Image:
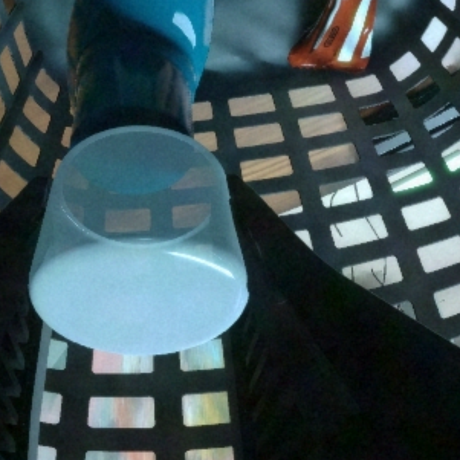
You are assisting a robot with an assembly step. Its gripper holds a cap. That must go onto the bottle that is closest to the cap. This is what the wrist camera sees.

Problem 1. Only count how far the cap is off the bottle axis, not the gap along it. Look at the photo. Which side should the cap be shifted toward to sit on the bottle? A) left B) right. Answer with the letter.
A

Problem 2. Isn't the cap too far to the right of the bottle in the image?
Yes

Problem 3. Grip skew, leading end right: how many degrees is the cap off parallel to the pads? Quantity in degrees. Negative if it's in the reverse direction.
1

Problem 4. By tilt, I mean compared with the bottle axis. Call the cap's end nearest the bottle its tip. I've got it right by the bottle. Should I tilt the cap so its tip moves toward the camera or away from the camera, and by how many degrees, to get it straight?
Tip toward the camera, 7°

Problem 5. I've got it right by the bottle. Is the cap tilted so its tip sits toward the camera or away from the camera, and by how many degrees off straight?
Tip away from the camera, 7°
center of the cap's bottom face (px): (140, 193)
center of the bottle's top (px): (131, 157)
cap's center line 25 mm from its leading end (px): (138, 299)
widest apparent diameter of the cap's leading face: 174 px
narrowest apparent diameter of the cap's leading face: 125 px
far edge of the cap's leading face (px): (138, 249)
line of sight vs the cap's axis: 43 degrees

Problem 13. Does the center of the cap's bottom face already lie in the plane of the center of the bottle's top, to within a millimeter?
no
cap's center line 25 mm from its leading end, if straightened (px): (137, 308)
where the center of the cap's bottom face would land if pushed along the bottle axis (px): (141, 159)
